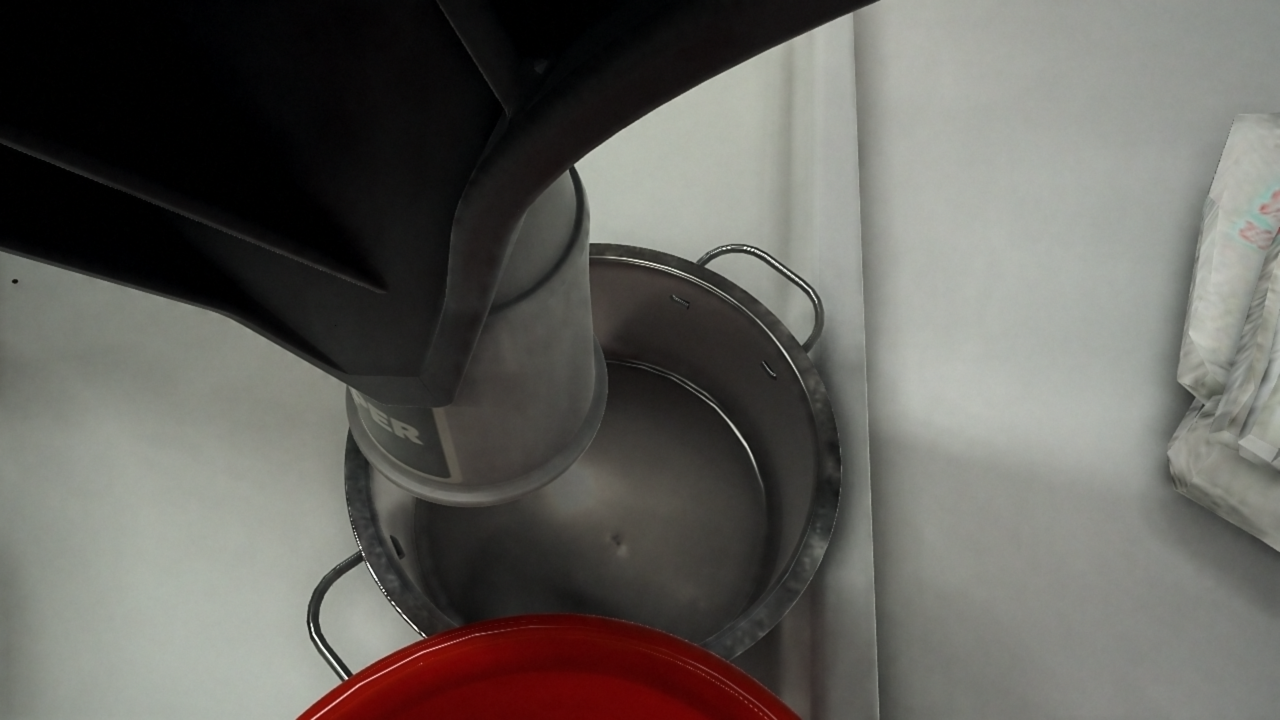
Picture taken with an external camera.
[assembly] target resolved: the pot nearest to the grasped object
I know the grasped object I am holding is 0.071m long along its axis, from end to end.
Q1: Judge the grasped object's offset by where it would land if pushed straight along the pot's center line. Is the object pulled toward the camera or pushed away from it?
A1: pushed

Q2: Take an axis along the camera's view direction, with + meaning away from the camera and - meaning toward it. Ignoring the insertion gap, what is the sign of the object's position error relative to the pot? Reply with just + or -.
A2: +

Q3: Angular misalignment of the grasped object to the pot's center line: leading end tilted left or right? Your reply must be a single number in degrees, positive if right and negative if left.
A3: -0.4

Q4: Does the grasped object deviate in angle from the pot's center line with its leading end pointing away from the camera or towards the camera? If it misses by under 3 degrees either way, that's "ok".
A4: ok

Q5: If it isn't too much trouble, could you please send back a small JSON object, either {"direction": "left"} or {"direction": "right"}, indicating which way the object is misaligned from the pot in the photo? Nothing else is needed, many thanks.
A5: {"direction": "left"}

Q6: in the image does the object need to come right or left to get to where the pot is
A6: right

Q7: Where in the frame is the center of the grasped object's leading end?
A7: (479, 388)

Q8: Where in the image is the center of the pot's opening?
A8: (596, 438)

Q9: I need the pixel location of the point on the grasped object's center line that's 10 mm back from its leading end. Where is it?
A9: (473, 360)

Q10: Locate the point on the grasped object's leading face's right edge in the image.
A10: (606, 375)

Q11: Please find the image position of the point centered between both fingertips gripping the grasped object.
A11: (478, 272)

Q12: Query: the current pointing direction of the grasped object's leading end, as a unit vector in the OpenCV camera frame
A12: [-0.06, 0.50, 0.86]

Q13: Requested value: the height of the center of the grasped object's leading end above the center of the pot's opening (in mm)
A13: 19.7 mm

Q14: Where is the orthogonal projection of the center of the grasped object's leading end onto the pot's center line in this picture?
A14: (597, 392)

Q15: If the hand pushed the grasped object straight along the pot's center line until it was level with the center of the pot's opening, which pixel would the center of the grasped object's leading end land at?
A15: (489, 435)
